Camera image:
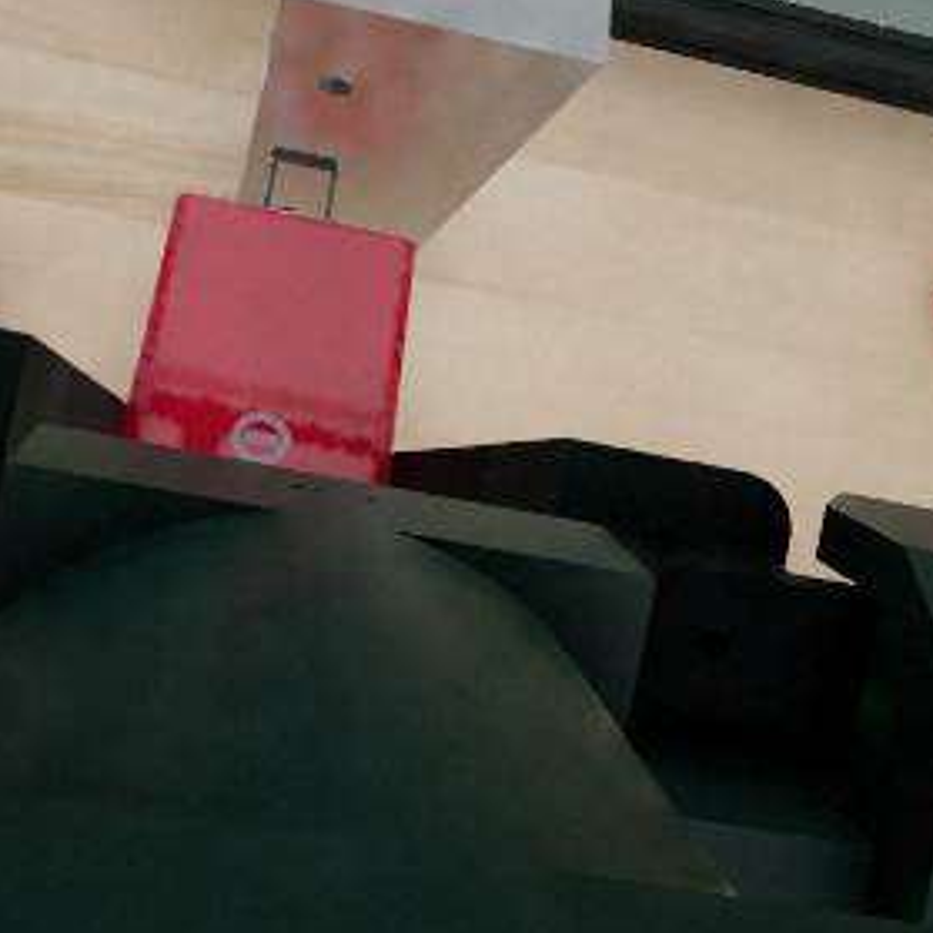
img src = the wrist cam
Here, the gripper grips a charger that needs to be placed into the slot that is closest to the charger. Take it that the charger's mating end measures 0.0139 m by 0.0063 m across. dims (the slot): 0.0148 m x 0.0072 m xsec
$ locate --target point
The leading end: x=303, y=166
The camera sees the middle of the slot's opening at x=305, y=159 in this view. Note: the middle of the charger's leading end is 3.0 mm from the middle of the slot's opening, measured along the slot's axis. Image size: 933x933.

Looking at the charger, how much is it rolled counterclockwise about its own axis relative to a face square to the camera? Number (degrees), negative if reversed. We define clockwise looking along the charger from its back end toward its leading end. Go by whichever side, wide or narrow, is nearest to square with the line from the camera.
-4
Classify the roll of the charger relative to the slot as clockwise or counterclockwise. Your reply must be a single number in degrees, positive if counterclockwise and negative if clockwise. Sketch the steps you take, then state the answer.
Across its leading end, its midline runs from x=271, y=160 to x=335, y=173
Matched to the slot, that would run from x=272, y=159 to x=335, y=173
So it's rolled about 0°
Answer: 0
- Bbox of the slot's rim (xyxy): [270, 146, 341, 172]
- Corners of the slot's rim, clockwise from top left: x=273, y=146, x=341, y=160, x=335, y=172, x=270, y=158
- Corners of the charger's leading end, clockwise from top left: x=273, y=153, x=338, y=167, x=332, y=179, x=270, y=165
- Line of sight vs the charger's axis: 65 deg
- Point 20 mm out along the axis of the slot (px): x=290, y=246
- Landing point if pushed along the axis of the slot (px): x=306, y=154
